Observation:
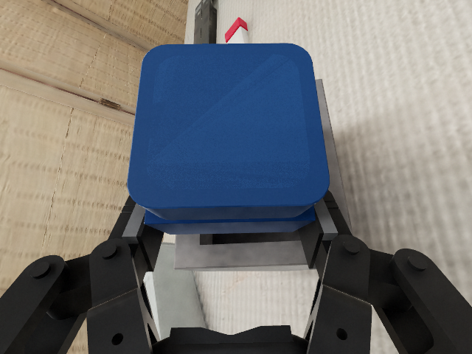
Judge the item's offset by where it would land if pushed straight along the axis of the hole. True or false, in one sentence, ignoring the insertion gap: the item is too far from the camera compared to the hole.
True, it is too far from the camera.
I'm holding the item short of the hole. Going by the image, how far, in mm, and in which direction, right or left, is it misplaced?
12 mm, left
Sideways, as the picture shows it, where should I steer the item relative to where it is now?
Further right
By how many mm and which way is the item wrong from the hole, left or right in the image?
12 mm left
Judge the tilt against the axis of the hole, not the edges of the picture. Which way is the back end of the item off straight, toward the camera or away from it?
Toward the camera, by 4°.
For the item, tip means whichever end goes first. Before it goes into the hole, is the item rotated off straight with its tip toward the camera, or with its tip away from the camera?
It's rotated with its tip away from the camera.
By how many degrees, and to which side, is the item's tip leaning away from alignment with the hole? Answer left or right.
6 degrees, left
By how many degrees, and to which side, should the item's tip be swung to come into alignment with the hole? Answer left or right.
6 degrees, right
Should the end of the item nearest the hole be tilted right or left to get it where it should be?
right
